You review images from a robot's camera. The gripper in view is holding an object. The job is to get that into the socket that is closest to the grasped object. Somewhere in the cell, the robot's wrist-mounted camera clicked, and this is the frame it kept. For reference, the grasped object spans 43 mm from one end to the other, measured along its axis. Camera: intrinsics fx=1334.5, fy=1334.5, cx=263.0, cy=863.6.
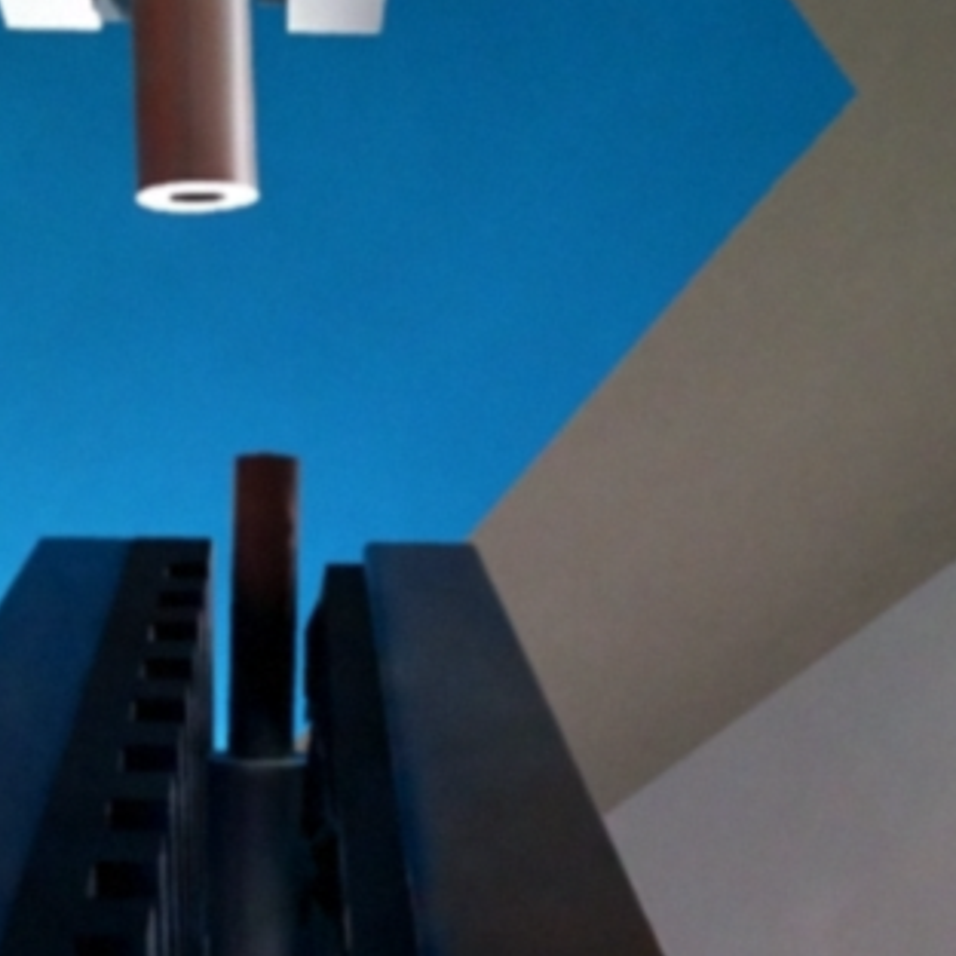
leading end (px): (267, 451)
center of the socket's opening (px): (197, 194)
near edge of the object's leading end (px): (268, 448)
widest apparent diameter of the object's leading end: 67 px
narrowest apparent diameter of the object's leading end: 6 px
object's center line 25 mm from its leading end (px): (256, 950)
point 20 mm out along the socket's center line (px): (195, 578)
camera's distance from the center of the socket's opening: 8.0 cm
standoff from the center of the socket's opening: 0.0138 m
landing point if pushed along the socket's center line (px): (272, 137)

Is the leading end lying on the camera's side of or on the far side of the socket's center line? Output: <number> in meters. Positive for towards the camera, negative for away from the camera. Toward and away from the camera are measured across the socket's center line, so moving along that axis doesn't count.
0.0104

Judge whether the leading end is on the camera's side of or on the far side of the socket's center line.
camera's side
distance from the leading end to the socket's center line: 0.0110 m
